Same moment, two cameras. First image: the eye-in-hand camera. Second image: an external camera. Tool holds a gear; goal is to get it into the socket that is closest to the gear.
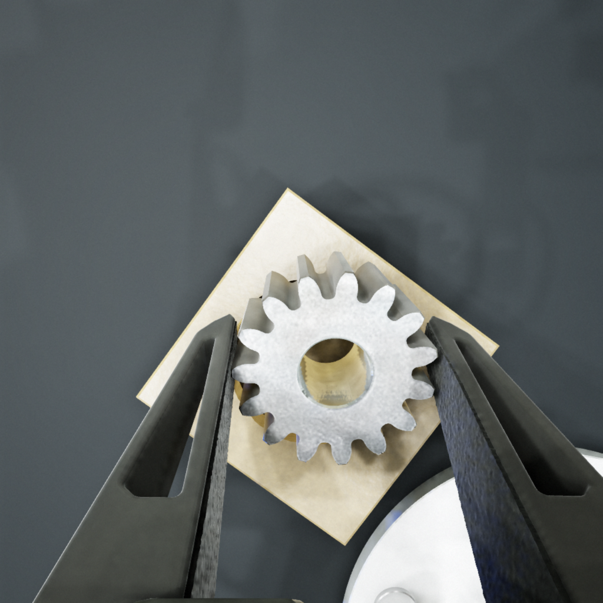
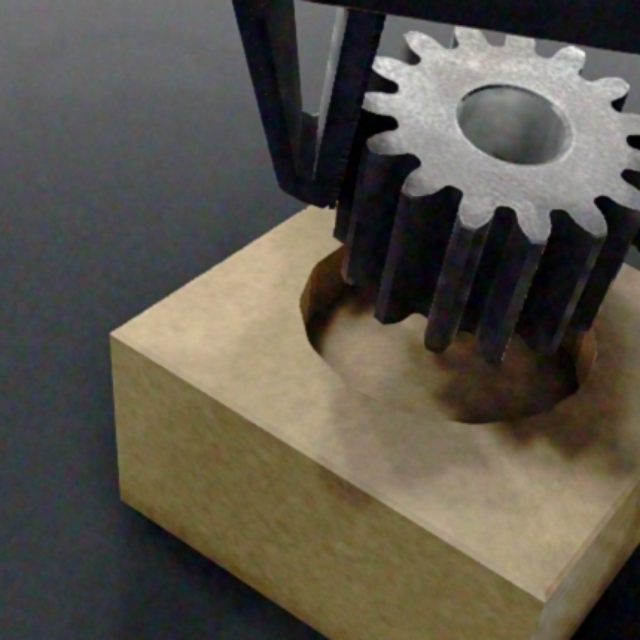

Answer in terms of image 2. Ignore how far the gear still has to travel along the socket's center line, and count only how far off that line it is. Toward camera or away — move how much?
9 mm toward the camera.
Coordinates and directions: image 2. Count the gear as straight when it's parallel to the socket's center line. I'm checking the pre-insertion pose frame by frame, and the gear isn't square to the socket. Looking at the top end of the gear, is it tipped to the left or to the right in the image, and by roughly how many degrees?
To the right, about 3°
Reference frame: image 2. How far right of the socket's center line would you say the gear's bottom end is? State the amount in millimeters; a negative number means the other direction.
1
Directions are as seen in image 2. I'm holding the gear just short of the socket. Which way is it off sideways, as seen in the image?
Right.
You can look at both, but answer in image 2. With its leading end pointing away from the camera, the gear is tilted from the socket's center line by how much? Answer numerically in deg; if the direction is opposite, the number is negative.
10
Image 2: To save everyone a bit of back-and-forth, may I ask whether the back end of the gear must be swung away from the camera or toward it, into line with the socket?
Away
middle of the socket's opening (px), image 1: (313, 362)
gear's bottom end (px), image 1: (326, 334)
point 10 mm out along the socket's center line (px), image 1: (314, 370)
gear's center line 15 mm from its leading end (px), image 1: (331, 356)
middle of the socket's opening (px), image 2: (451, 316)
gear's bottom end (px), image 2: (474, 252)
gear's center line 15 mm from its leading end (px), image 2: (496, 178)
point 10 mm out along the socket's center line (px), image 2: (462, 263)
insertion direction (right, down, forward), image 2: [-0.17, 0.70, 0.70]
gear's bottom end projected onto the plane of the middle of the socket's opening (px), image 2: (467, 284)
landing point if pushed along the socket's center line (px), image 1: (324, 331)
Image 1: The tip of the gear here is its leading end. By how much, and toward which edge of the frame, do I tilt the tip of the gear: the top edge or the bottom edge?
10° toward the bottom edge
